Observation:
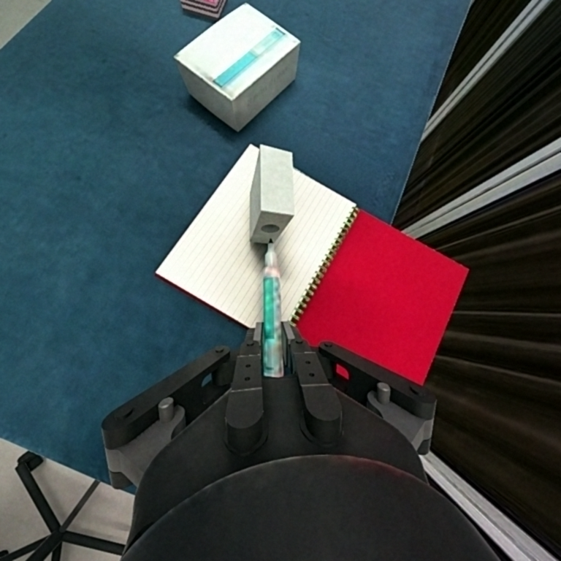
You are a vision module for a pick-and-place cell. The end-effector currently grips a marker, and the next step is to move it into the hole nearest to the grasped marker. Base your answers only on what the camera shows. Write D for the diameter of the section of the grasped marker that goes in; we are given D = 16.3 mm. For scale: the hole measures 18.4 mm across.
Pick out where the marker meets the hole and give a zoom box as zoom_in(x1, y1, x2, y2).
zoom_in(220, 200, 320, 300)
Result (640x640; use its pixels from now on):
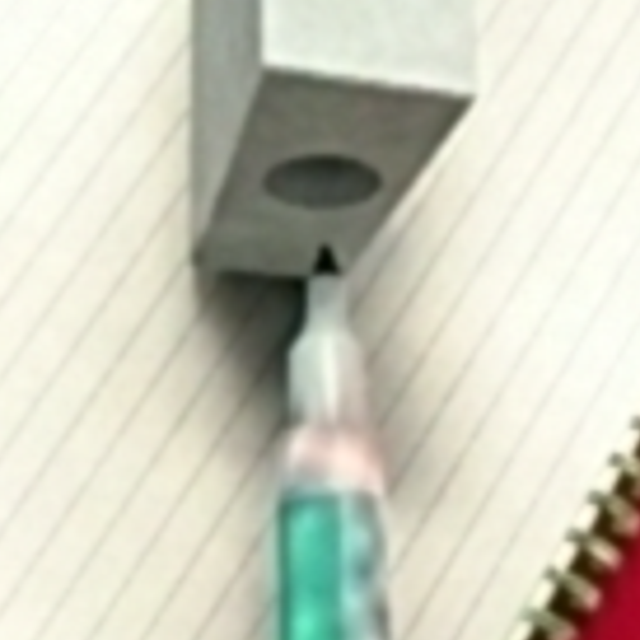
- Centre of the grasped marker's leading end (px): (325, 246)
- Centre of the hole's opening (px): (322, 183)
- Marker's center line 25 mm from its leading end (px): (328, 395)
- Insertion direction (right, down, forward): [-0.03, -0.99, 0.16]
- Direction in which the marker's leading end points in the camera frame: [-0.03, -0.98, 0.21]
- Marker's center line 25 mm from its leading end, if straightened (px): (328, 397)
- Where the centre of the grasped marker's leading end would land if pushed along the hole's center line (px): (324, 206)
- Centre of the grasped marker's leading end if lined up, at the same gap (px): (323, 225)

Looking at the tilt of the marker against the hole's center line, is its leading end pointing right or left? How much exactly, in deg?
0°

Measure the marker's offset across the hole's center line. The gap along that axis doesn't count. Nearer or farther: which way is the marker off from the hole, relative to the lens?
Farther

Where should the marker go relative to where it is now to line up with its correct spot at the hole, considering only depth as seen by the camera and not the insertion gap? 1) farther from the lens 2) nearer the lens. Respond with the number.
2
